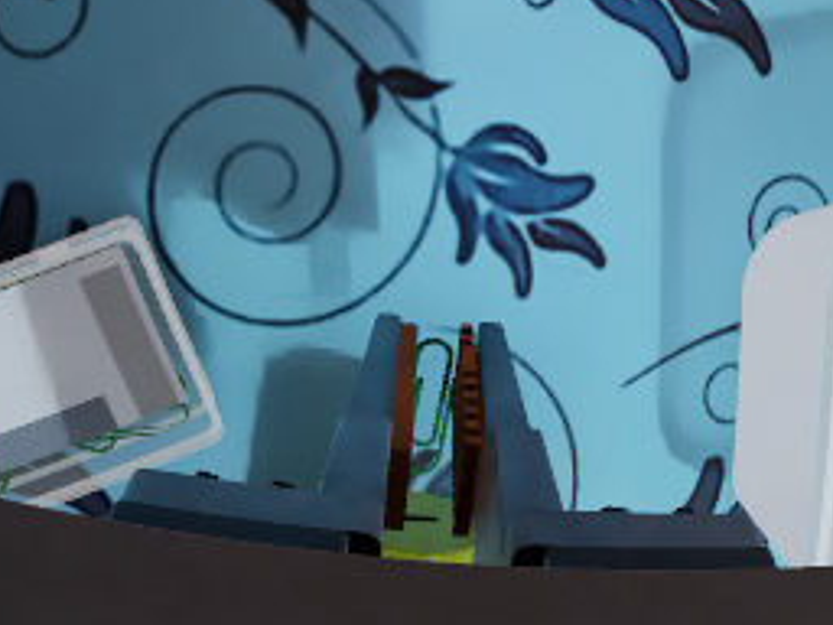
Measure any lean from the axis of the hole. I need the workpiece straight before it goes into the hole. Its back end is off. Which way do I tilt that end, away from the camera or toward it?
Away from the camera.

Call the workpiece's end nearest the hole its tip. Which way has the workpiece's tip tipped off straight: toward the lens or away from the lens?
Away from the lens, by 18°.

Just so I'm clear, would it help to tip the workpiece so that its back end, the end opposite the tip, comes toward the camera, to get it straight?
No

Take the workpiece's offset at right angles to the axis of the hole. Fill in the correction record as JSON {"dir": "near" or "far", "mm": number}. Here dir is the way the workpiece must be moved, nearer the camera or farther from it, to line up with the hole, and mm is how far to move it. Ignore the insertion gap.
{"dir": "far", "mm": 3}

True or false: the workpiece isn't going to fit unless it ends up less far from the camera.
False

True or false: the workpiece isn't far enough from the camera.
True
